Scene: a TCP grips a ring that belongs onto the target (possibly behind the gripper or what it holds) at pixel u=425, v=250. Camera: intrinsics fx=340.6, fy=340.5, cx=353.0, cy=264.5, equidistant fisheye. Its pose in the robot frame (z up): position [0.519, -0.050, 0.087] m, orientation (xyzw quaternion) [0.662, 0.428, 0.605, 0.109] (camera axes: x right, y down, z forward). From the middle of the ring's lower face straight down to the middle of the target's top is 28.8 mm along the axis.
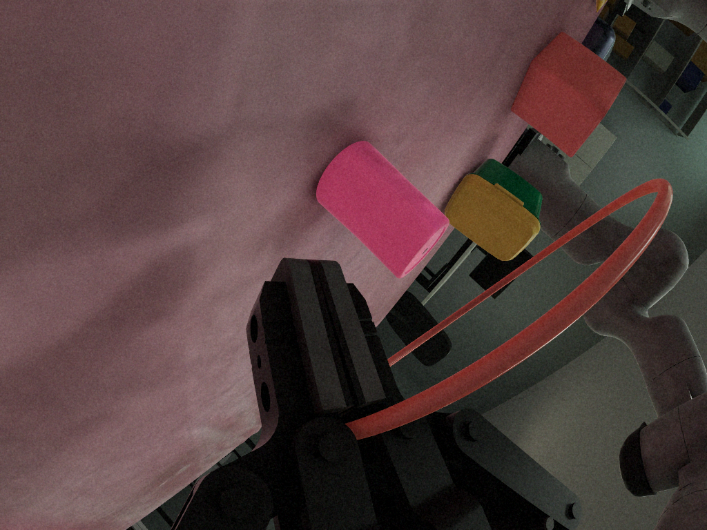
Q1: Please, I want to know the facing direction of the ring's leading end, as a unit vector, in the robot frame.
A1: [-0.10, 0.21, -0.97]
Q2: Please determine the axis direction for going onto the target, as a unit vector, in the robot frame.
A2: [0.00, 0.00, -1.00]
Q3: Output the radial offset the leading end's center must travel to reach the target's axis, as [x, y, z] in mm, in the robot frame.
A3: [-0.1, -0.2, 0.0]
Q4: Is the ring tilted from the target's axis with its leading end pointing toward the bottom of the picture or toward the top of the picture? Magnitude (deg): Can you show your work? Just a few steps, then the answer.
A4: Leading end at (485, 304)
10 mm back along its center line: (500, 328)
If it were straight, that would be at (505, 323)
The difference has a component of 6.5 px toward the bottom of the picture
At about 2.86 px/mm, that's 6.5 / 2.86 = 2.3 mm
Its rear end leans asin(2.3 / 10) = 13° that way, so its leading end points toward the top of the picture
Final answer: Up, 13°
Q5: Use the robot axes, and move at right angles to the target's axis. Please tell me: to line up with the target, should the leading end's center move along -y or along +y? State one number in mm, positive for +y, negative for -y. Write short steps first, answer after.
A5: Move toward the bottom of the picture ≈ 0.1 mm, along [0.54, -0.84, 0.00]
Move to the far side ≈ -0.1 mm, along [0.84, 0.54, 0.00]
y: 0.1 × -0.84 + -0.1 × 0.54 = -0.1 mm
Final answer: -0.1
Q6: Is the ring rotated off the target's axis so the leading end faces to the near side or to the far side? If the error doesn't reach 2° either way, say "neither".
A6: neither
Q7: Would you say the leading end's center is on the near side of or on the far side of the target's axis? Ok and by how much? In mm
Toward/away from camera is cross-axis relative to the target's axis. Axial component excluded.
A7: Can't tell exactly from this view: somewhere between 4.0 mm to the near side and 9.0 mm to the far side. I'd look again from closer, or from another side.
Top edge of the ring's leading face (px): (629, 189)
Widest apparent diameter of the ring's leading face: 441 px
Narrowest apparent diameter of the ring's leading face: 56 px
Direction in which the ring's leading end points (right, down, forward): [-0.53, -0.82, 0.22]
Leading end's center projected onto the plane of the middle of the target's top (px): (425, 250)
